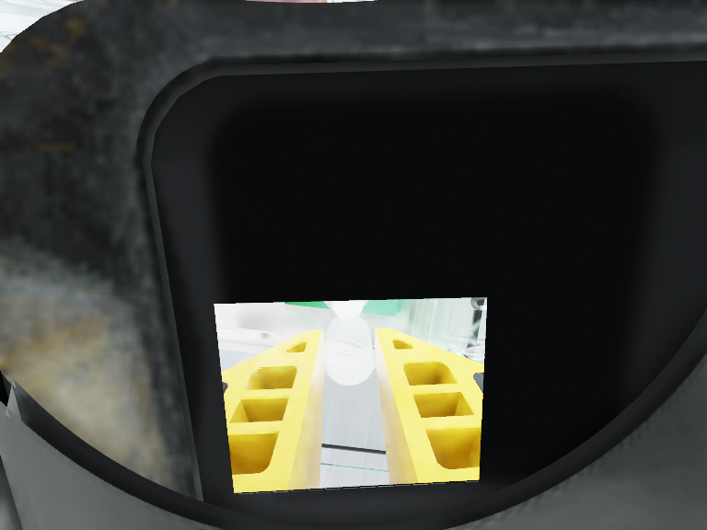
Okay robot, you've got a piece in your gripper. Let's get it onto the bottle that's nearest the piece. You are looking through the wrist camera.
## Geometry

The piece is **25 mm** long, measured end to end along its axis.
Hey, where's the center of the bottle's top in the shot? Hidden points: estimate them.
x=347, y=305
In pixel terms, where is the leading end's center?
x=348, y=335
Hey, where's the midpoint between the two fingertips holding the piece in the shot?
x=347, y=339
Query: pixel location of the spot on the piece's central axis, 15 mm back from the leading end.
x=348, y=351
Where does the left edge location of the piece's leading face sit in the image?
x=326, y=335
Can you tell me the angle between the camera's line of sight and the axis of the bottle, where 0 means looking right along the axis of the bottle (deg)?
13
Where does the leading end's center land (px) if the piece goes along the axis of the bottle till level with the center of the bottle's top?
x=347, y=324
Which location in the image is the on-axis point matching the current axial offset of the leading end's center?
x=348, y=314
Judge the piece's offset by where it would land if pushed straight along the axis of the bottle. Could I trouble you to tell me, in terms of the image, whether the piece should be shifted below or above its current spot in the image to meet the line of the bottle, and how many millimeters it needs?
Above, 8 mm
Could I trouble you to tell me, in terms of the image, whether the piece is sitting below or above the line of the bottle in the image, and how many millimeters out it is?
Below, 8 mm
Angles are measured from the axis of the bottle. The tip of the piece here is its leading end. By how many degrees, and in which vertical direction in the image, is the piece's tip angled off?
3° up
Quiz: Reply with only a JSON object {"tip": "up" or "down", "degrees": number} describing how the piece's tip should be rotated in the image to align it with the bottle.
{"tip": "down", "degrees": 3}
